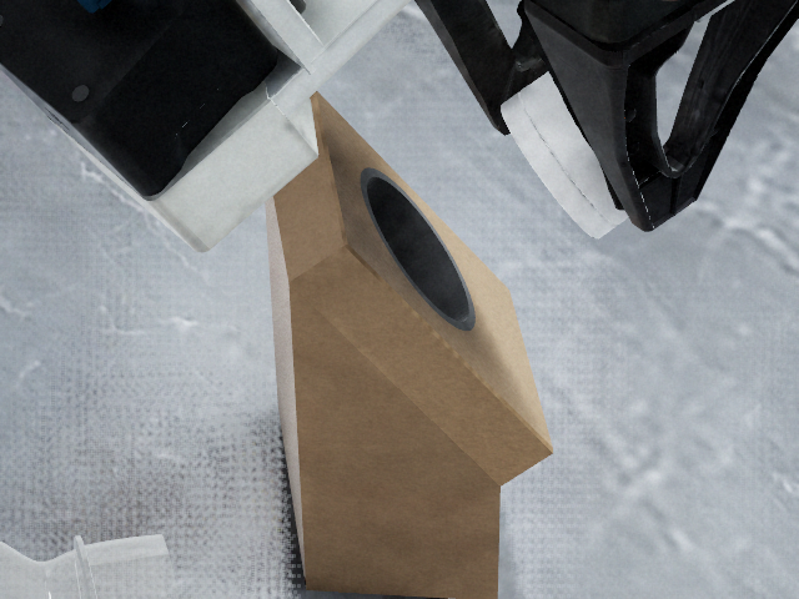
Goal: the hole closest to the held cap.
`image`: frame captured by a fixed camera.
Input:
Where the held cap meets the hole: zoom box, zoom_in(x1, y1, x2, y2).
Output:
zoom_in(210, 50, 680, 520)
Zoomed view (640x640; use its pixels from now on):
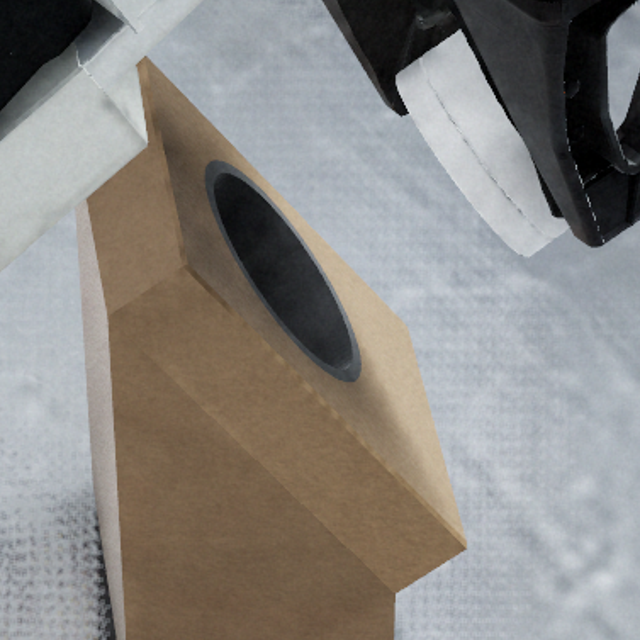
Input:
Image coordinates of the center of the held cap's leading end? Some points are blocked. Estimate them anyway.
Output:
(462, 166)
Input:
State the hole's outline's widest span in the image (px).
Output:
231 px
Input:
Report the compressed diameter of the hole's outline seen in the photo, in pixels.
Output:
61 px
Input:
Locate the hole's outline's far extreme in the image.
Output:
(308, 254)
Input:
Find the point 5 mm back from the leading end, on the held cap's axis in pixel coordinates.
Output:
(491, 145)
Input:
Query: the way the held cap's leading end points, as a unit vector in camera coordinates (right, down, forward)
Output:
[-0.79, 0.57, 0.20]
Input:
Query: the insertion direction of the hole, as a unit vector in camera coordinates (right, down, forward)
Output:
[-0.80, 0.53, 0.28]
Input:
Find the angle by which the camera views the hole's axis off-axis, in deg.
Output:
75°
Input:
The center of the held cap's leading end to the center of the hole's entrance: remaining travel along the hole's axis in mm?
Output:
34.9 mm
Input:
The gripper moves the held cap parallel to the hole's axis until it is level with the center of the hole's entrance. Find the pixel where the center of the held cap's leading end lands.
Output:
(258, 301)
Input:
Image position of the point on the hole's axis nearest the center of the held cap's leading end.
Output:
(480, 139)
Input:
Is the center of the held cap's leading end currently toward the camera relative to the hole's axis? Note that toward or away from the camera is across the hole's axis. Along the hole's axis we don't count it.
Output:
yes
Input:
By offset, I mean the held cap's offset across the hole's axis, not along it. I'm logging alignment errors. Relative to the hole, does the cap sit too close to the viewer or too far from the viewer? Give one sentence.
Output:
It sits too close to the viewer.
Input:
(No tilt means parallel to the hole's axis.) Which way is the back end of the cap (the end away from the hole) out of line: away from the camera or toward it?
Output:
Away from the camera
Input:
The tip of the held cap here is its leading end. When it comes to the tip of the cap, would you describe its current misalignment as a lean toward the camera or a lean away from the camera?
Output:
Toward
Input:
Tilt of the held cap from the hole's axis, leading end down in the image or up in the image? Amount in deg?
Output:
down, 2°
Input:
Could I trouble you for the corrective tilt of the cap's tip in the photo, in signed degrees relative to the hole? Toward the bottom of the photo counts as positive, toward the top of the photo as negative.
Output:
-2°
